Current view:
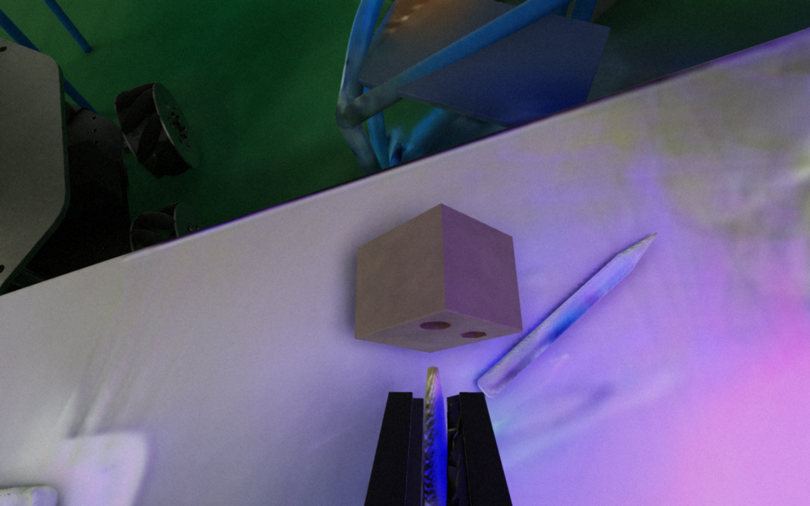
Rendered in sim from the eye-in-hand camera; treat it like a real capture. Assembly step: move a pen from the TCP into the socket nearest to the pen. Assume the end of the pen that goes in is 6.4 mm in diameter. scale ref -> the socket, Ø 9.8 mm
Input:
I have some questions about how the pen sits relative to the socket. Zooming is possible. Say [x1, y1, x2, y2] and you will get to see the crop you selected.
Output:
[320, 280, 510, 470]
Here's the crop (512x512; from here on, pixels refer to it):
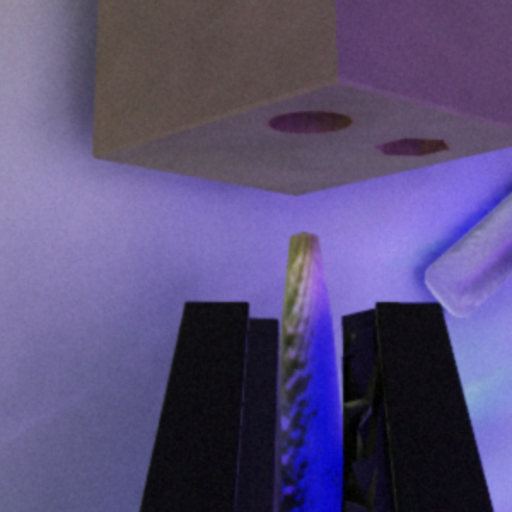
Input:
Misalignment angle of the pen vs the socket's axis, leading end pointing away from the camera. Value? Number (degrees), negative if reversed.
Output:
-2
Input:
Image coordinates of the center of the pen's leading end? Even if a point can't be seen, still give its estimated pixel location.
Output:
(304, 231)
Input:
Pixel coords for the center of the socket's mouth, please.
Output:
(310, 122)
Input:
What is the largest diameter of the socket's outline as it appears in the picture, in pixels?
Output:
84
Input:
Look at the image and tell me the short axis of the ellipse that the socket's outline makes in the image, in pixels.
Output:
22
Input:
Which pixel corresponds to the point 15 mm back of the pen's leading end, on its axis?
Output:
(308, 373)
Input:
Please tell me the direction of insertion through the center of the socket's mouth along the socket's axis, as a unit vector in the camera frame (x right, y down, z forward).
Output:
[-0.01, -0.91, 0.41]
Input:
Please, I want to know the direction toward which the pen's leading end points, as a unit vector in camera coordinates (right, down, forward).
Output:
[-0.01, -0.93, 0.38]
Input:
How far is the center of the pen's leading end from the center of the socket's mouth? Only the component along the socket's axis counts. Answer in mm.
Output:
12.8 mm
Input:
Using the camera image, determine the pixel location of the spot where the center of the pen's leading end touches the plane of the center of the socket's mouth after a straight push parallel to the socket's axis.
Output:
(300, 120)
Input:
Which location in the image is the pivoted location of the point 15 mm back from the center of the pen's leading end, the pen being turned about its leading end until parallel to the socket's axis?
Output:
(308, 373)
